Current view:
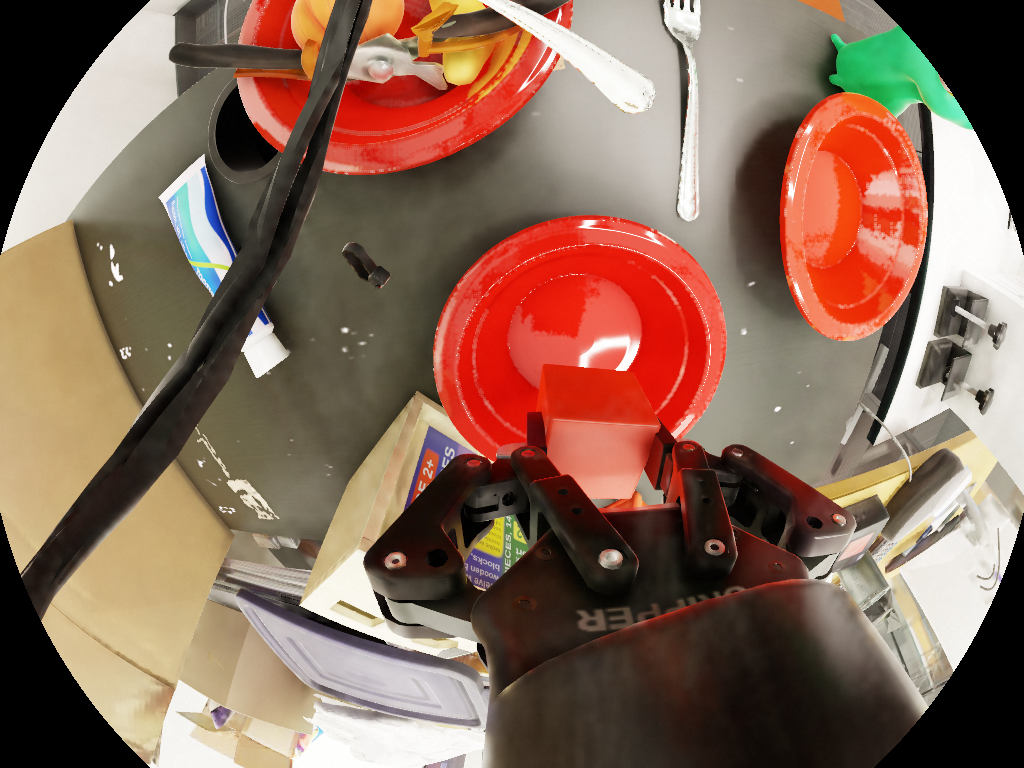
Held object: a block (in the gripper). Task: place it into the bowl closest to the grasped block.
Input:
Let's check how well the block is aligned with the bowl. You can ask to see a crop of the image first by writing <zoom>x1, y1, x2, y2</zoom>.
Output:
<zoom>360, 120, 800, 560</zoom>
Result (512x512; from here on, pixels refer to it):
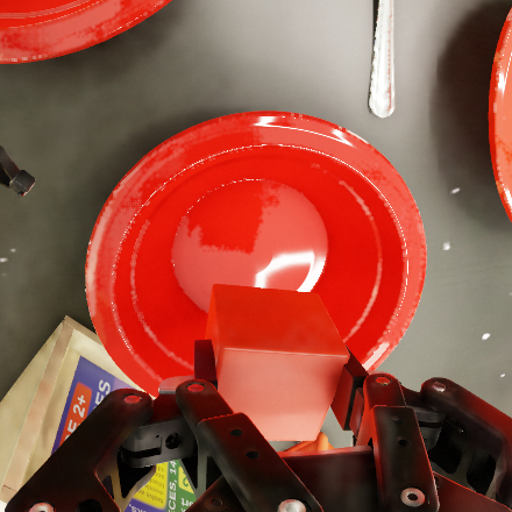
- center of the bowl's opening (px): [266, 299]
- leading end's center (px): [257, 331]
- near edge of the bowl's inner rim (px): [221, 154]
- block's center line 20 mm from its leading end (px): [264, 358]
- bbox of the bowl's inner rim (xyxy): [114, 147, 404, 406]
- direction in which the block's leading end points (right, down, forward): [0.01, -0.51, 0.86]
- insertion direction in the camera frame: [0.01, -0.54, 0.84]
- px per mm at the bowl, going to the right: 2.0
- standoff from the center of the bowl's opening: 20.3 mm
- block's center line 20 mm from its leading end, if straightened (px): [264, 359]
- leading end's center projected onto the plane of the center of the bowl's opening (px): [251, 307]
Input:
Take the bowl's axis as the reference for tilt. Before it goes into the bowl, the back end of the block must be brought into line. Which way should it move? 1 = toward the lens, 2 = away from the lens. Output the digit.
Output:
2
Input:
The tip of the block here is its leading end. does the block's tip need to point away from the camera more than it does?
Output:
no
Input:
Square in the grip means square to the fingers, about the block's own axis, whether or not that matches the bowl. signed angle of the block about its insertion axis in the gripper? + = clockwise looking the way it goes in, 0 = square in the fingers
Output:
+6°
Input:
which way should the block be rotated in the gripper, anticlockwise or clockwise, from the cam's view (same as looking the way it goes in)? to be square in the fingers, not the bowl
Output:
anticlockwise
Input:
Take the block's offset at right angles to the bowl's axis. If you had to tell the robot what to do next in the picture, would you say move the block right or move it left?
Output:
I'd say move it right.
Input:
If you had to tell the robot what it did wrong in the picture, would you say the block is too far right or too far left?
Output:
I'd say it's too far left.
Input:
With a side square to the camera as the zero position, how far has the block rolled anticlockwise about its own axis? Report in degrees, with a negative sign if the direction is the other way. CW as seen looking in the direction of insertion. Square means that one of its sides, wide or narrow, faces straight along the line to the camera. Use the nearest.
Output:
-23
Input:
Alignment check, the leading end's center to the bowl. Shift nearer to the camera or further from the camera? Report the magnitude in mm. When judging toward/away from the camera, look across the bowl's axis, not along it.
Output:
1.5 mm nearer
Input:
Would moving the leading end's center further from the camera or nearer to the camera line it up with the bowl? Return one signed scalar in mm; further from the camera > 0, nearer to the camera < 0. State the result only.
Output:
-1.5
